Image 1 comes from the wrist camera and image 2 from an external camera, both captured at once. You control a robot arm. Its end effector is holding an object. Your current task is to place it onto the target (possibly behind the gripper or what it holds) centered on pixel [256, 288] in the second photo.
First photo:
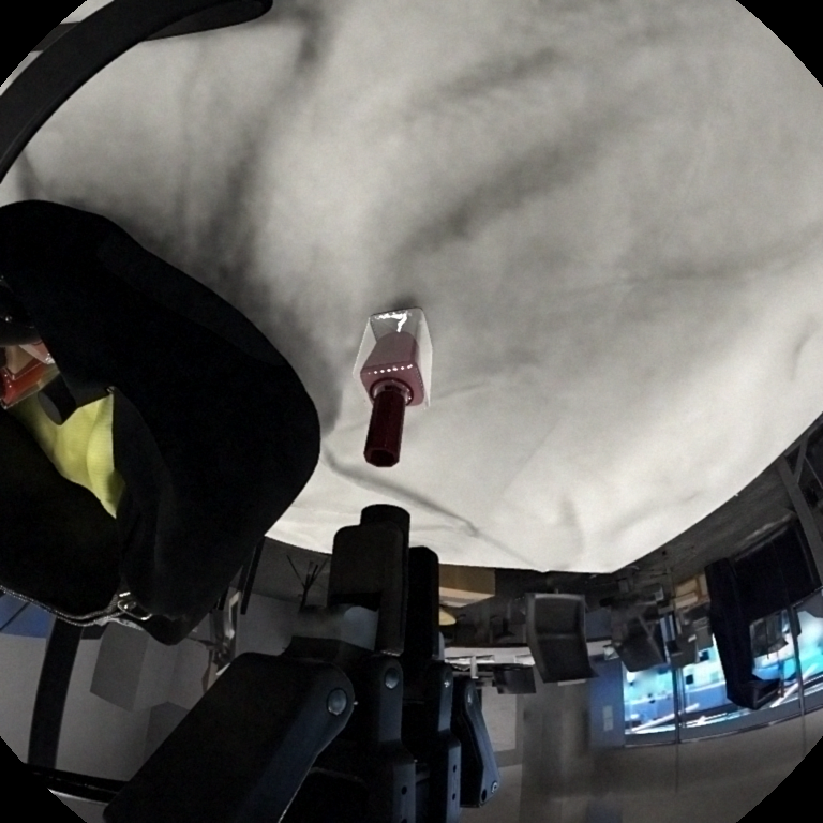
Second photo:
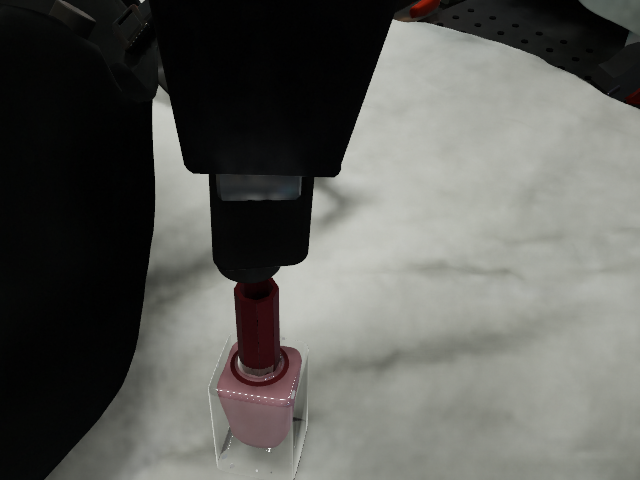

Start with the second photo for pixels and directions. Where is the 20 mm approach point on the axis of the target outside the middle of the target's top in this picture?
x=253, y=233

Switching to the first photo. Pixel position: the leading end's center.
x=385, y=514

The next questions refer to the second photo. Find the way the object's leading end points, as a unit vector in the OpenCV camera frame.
[-0.04, 0.76, 0.65]

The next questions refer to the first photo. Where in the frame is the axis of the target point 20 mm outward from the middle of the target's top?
x=373, y=508

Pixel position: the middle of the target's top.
x=381, y=457

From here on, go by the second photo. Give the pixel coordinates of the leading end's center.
x=249, y=261

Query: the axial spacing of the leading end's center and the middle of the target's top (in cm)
1.76

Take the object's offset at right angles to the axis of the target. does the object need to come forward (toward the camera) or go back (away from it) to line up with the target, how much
back, 8.8 mm

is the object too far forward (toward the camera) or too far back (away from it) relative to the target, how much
too far forward, 8.8 mm

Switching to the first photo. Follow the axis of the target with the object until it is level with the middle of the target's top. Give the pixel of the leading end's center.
x=391, y=471

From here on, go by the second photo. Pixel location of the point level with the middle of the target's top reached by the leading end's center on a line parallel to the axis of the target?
x=251, y=310

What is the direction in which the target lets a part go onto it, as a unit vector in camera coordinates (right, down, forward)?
[-0.02, 0.78, 0.63]

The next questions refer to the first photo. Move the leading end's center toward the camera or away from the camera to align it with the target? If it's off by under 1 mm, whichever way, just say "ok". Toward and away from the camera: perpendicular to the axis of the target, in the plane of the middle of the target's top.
toward

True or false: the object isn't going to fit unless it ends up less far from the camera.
True
